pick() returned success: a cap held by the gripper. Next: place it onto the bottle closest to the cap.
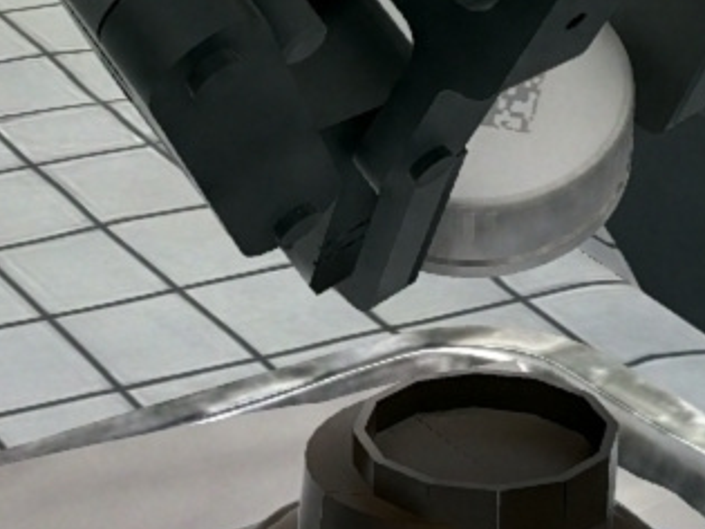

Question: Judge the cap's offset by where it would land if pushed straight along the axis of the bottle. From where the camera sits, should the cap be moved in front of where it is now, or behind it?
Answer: in front
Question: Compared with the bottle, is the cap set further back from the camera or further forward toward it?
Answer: Further back
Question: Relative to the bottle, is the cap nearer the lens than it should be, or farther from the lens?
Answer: Farther
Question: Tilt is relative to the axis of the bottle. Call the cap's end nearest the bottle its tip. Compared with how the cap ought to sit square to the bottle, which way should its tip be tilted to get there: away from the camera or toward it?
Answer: Toward it
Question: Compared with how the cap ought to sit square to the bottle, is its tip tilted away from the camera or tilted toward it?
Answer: Away from the camera
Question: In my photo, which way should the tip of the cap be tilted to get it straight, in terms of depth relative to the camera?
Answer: Toward the camera
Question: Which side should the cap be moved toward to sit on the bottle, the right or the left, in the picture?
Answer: right
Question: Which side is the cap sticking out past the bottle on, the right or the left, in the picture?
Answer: left
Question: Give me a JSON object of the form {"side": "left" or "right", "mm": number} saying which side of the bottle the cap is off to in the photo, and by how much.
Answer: {"side": "left", "mm": 2.9}
